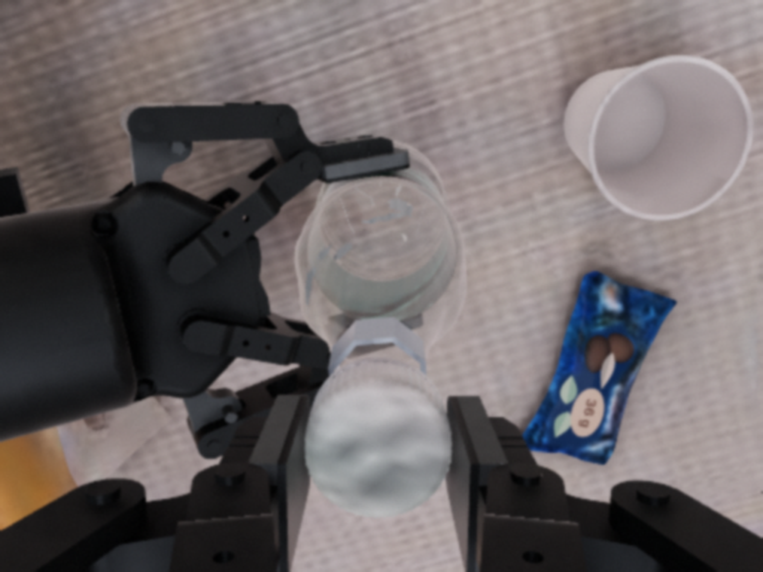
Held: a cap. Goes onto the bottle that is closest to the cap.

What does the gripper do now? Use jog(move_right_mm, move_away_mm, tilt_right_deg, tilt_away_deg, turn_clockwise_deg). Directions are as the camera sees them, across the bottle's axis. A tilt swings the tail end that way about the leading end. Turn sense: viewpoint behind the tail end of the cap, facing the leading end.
jog(-0.2, -2.2, 0, 8, 0)
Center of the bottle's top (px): (378, 382)
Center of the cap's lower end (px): (378, 421)
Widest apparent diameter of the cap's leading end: 135 px
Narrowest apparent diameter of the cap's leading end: 126 px
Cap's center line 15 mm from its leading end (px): (378, 448)
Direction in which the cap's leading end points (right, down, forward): [0.00, -0.19, 0.98]
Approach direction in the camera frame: [0.01, -0.33, 0.94]
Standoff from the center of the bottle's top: 15.0 mm
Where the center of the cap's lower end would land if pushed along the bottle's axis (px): (379, 390)
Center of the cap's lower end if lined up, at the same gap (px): (377, 412)
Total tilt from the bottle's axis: 8 degrees
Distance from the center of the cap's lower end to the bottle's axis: 2.2 mm
